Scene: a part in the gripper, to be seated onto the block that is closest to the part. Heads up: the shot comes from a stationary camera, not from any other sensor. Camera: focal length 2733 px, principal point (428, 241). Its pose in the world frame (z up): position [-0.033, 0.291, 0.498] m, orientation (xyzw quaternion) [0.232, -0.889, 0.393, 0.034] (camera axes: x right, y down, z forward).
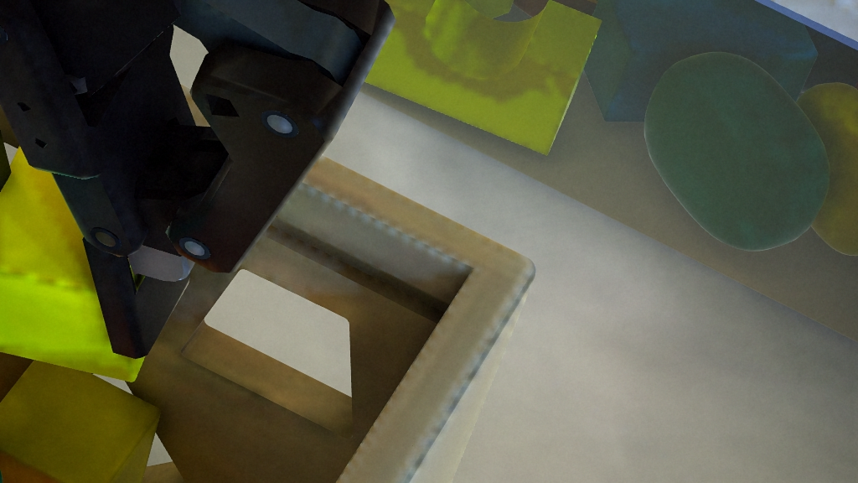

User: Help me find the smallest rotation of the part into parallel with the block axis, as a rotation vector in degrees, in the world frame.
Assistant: [15, -11, 0]
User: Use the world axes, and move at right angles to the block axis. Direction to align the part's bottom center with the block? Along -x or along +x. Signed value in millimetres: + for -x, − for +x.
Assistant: -0.1
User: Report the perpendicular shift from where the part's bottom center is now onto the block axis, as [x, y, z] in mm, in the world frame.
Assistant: [0.1, -5.3, 0.0]
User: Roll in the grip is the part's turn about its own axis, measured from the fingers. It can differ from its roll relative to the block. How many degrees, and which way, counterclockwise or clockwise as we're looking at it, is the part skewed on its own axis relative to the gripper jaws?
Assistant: 6 degrees counterclockwise
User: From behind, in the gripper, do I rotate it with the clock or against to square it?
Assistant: with
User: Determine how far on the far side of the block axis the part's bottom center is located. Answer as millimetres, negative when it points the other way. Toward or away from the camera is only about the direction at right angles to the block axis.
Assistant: -5.0
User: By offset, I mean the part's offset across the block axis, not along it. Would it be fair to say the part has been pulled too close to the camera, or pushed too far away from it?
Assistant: pulled
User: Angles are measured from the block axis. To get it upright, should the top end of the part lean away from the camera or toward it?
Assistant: away
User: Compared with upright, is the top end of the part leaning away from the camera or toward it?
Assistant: toward
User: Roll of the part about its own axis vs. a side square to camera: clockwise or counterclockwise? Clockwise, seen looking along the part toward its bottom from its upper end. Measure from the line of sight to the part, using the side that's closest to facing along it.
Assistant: clockwise
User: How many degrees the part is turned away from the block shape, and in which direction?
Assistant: 8° counterclockwise
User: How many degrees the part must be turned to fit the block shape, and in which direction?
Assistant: 8° clockwise
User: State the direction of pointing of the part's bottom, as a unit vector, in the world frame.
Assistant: [-0.19, -0.25, -0.95]
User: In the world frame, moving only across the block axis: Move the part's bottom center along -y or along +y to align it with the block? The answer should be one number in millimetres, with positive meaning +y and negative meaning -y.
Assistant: -5.3
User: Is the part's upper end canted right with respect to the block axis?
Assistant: no
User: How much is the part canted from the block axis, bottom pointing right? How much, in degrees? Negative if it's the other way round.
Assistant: 15
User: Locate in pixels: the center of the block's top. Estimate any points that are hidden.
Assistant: (69, 421)
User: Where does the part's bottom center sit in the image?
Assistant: (88, 306)
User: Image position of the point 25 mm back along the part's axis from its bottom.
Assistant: (70, 229)
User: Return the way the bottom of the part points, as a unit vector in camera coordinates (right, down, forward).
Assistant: [0.04, 0.59, 0.81]
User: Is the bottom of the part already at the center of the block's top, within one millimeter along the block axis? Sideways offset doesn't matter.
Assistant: no
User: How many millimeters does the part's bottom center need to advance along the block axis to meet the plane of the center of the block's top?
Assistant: 40.4 mm
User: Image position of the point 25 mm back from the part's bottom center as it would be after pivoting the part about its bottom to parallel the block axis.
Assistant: (109, 217)
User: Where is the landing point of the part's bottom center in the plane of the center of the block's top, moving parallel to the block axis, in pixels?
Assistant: (57, 438)
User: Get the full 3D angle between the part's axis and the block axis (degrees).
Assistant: 18 degrees
